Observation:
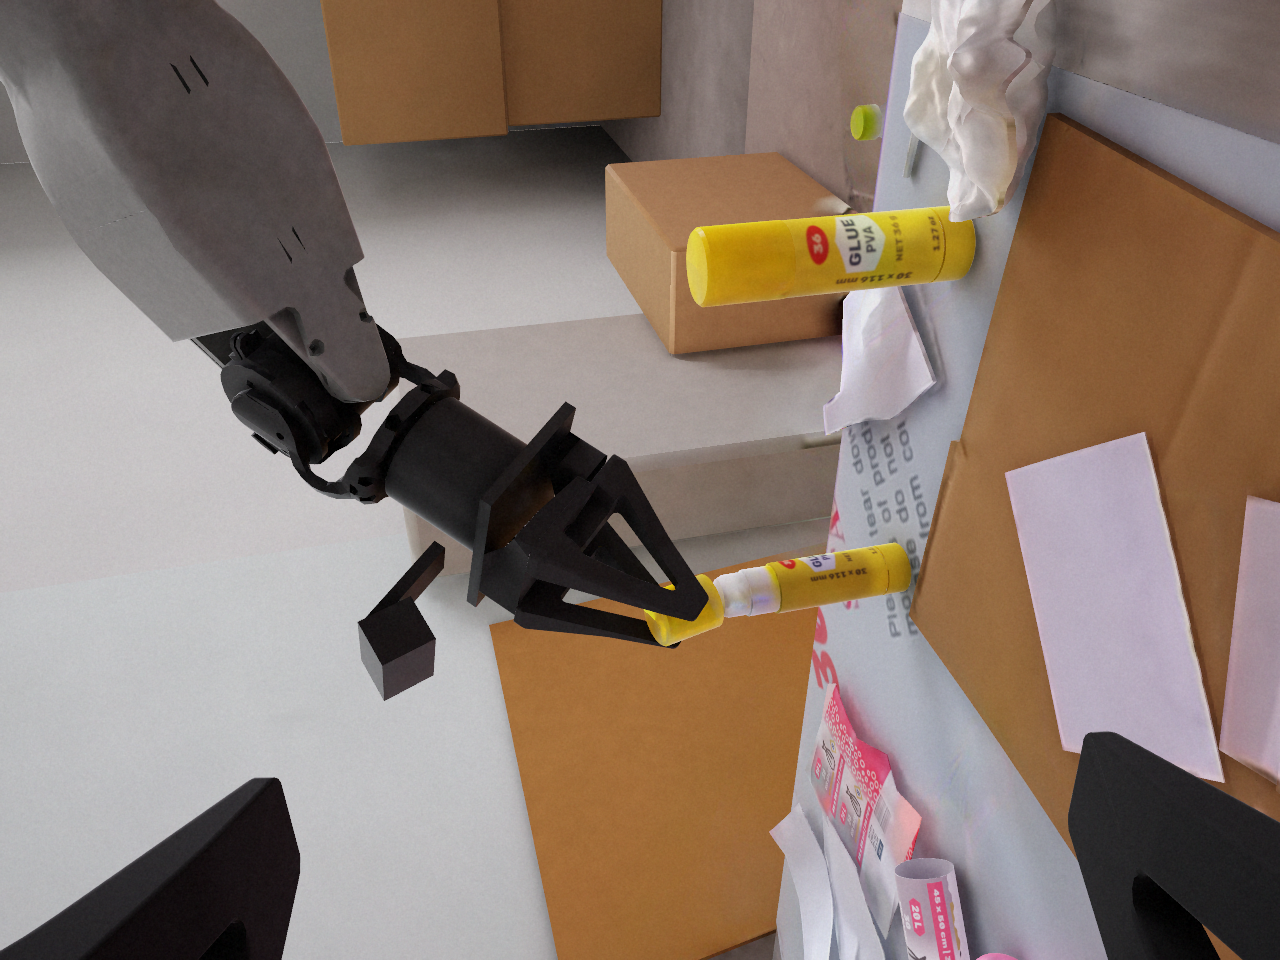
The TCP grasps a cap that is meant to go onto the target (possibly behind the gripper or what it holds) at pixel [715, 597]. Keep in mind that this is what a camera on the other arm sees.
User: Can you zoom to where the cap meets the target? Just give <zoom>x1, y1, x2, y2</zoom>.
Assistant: <zoom>630, 530, 770, 670</zoom>
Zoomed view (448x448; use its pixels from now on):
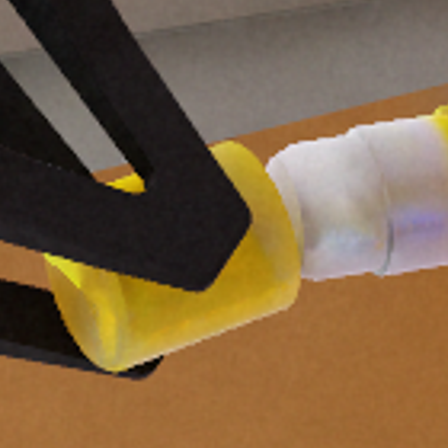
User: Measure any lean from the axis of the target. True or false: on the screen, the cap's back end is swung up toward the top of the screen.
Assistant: False
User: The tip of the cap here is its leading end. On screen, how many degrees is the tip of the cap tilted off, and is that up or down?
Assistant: 9°, up
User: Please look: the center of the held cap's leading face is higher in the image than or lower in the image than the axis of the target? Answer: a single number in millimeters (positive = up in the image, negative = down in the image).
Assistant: -0.6
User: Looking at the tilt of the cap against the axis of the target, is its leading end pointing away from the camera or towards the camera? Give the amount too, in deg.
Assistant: 9 degrees away
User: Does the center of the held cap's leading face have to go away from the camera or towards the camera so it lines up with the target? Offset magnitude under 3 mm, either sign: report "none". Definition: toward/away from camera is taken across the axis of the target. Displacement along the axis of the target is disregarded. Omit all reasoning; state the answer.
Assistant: Away
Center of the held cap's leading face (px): [254, 225]
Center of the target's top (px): [275, 217]
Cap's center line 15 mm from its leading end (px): [165, 257]
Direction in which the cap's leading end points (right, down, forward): [0.89, -0.27, 0.37]
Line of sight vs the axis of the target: 74 degrees
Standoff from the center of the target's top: 5.3 mm
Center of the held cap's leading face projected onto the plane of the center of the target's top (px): [288, 219]
